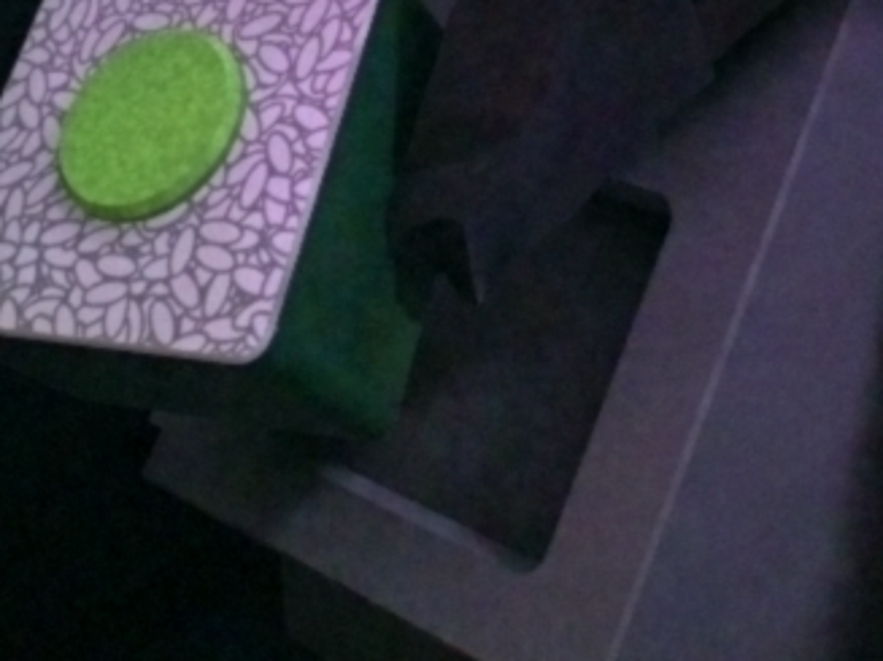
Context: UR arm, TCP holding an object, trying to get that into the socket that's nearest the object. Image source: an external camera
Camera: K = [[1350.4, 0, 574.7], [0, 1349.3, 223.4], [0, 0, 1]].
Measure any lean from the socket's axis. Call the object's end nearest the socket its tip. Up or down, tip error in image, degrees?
Down 10°
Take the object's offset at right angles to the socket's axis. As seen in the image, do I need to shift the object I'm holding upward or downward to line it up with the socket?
downward
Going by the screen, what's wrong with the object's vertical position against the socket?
It's high
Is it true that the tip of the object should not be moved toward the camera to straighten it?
No
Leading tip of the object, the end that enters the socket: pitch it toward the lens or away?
Toward the lens
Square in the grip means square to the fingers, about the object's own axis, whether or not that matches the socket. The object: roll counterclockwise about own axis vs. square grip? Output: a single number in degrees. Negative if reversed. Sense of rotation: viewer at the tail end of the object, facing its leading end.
16
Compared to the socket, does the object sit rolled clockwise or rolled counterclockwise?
counterclockwise
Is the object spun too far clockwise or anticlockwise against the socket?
anticlockwise
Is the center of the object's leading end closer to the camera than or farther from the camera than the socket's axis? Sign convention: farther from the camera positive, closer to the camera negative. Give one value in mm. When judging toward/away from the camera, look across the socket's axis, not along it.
5.4
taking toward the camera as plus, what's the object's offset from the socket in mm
-5.4 mm
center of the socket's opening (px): [458, 328]
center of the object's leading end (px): [280, 235]
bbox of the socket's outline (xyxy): [260, 117, 682, 583]
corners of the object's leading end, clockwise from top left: [190, 65], [497, 69], [392, 447], [66, 399]
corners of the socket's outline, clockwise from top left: [395, 117], [682, 194], [535, 583], [260, 446]
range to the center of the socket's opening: 15.0 cm
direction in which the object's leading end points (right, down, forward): [0.35, 0.42, 0.84]
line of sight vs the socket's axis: 37 degrees
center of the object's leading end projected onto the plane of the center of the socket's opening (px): [429, 299]
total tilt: 11 degrees
